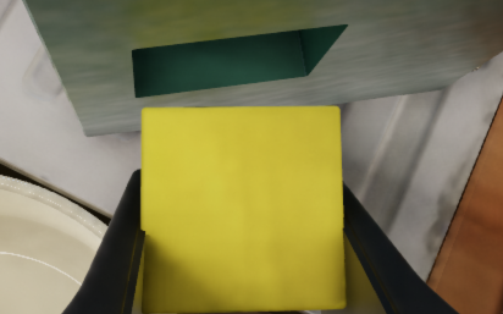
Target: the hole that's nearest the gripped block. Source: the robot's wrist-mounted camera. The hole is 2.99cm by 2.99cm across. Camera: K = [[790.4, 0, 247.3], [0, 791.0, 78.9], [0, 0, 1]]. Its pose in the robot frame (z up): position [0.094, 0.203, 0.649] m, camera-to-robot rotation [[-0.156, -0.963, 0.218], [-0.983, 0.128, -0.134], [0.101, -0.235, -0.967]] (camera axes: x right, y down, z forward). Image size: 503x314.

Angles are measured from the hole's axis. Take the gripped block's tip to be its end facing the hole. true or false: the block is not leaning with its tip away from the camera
true

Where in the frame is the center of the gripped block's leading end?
(235,116)

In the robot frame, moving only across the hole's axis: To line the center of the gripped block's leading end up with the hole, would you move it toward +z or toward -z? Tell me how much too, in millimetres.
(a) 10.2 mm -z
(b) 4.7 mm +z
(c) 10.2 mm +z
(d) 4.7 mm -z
c

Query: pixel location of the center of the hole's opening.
(231,64)

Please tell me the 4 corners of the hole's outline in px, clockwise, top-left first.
(131,49), (349,23), (307,76), (135,98)

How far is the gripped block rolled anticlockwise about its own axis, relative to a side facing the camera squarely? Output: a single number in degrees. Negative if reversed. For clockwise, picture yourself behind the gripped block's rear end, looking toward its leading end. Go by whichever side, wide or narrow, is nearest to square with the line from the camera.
-4

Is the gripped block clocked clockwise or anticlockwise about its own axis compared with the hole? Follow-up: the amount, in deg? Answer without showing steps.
Anticlockwise, 3 degrees

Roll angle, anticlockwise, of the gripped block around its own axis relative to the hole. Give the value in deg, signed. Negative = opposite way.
3

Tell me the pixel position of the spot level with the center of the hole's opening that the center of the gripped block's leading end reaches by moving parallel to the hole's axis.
(230,79)

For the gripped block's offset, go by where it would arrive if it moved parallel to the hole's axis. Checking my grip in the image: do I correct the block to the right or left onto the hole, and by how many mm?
Right, 0.6 mm

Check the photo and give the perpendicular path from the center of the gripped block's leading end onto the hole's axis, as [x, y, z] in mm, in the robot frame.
[0.0, 0.6, 10.2]

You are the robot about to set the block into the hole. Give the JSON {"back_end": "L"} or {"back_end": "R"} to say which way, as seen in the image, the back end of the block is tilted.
{"back_end": "L"}

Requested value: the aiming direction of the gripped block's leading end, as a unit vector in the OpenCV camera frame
[-0.02, -0.99, 0.15]

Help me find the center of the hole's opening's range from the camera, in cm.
12.1 cm

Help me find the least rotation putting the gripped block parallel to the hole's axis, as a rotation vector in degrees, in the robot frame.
[0, 5, 7]

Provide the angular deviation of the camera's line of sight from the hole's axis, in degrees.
76 degrees

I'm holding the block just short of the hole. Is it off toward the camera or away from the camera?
It's off away from the camera.

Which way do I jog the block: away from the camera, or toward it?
toward

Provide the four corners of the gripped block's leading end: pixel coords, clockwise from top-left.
(140,106), (340,105), (310,123), (149,124)

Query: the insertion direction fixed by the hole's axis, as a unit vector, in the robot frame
[1.00, 0.00, 0.00]

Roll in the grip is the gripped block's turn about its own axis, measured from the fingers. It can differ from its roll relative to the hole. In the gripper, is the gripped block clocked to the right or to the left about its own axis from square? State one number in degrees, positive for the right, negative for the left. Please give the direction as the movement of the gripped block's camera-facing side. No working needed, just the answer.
-1
